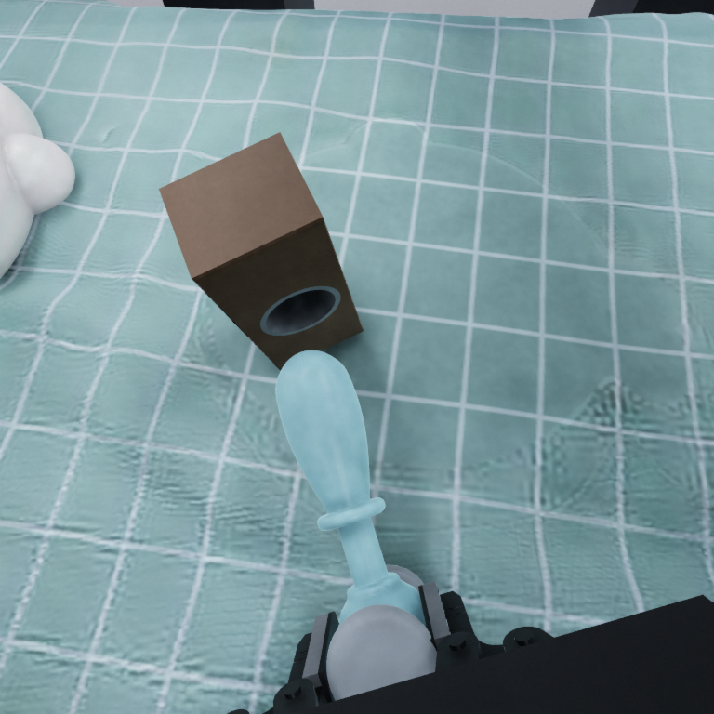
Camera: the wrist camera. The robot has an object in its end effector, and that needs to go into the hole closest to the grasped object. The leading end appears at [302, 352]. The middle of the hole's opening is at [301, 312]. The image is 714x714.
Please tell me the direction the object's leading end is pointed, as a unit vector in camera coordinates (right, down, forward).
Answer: [-0.30, -0.93, 0.22]

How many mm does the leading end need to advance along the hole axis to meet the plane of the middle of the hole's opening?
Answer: 22.5 mm

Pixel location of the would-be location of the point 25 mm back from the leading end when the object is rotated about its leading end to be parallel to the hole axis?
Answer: [325, 406]

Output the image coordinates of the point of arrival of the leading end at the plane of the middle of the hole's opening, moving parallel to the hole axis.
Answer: [283, 308]

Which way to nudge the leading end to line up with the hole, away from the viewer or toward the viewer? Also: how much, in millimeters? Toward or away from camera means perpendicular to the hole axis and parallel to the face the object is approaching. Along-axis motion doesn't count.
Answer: 9.7 mm away

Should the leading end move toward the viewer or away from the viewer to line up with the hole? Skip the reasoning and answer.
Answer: Away

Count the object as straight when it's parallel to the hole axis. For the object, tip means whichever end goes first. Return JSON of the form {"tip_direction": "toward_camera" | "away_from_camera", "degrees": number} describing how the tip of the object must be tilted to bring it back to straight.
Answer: {"tip_direction": "away_from_camera", "degrees": 8}
